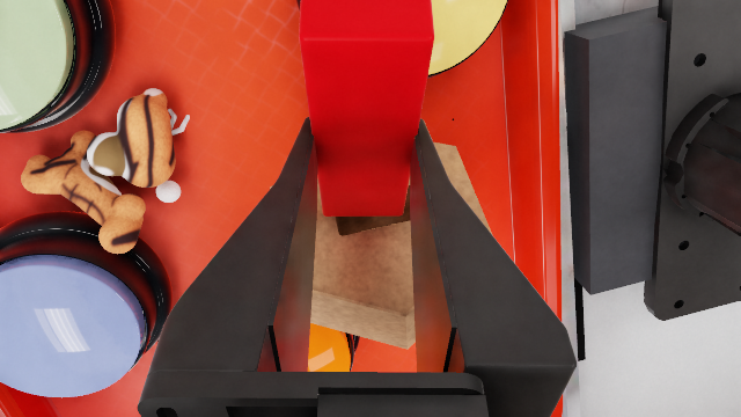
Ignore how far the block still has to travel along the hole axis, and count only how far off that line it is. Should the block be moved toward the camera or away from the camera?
toward the camera

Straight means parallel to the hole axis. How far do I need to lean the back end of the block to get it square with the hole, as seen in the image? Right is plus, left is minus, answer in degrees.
-4.5°

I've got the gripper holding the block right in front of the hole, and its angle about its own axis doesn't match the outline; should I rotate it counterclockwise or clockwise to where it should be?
Rotate it 11.9° counterclockwise.

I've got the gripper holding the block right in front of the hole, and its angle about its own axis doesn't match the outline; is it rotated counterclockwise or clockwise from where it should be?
It's rotated 11.9° clockwise from where it should be.

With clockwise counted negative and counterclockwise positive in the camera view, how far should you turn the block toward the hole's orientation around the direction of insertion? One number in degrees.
+11.9°

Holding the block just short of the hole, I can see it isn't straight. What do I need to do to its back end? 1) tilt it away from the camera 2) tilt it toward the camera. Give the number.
1

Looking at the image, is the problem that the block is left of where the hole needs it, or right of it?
It's left of it.

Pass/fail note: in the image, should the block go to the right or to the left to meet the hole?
To the right
